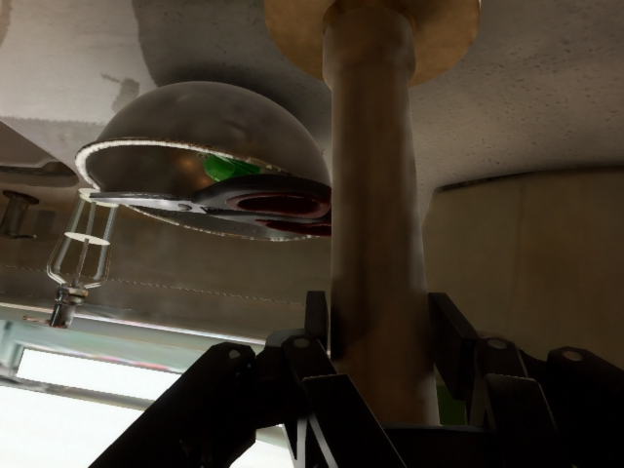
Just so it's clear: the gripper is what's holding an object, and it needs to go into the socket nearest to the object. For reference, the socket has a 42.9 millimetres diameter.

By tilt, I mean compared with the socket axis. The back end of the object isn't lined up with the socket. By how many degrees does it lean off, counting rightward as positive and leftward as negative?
+8°
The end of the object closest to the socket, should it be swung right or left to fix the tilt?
It should be swung right.
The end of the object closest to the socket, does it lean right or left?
It leans left.
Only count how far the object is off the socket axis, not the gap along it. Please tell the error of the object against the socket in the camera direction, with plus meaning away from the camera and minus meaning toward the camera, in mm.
-2.2 mm
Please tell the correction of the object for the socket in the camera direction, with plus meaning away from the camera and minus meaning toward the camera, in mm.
+2.2 mm
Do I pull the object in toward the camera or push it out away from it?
Push it out away from the camera, 2.2 mm.
